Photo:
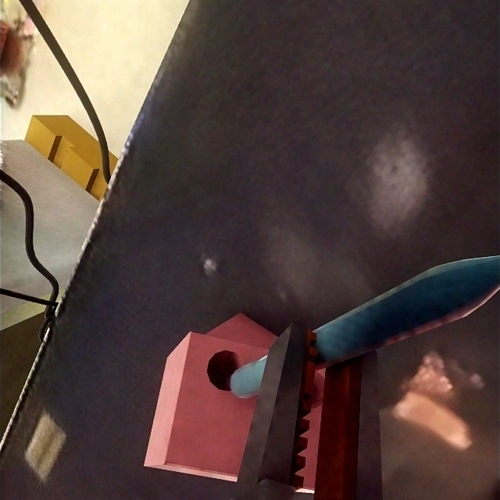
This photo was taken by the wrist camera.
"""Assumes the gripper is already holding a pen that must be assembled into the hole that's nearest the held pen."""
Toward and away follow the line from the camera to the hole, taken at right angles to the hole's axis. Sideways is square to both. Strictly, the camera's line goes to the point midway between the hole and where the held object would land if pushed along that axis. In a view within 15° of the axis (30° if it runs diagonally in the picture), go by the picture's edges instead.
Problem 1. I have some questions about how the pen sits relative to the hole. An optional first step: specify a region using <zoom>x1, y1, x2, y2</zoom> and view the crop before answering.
<zoom>150, 280, 300, 430</zoom>
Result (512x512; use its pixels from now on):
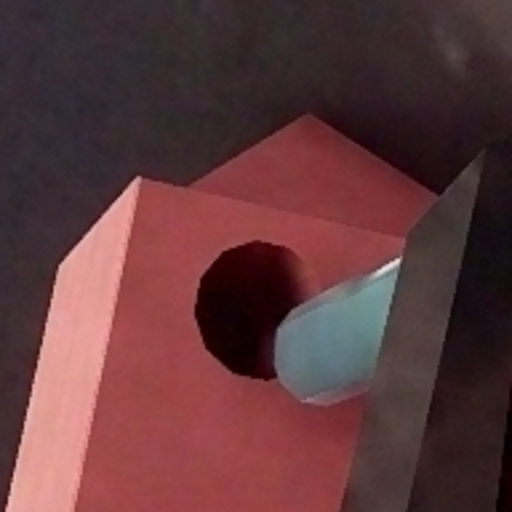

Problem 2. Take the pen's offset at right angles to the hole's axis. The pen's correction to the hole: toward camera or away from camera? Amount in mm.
Toward camera, 1 mm.

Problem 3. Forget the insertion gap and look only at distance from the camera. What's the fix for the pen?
Move it toward the camera.

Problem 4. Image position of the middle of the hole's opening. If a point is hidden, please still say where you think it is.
(261,309)

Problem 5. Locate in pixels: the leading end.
(317,354)

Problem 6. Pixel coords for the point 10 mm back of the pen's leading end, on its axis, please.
(345,342)

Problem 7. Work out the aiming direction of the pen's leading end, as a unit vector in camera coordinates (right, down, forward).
[-0.31, 0.35, 0.88]

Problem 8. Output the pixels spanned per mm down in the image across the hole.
9.0

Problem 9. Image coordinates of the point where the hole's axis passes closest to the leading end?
(278,299)

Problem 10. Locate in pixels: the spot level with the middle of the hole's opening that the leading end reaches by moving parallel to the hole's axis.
(299,363)
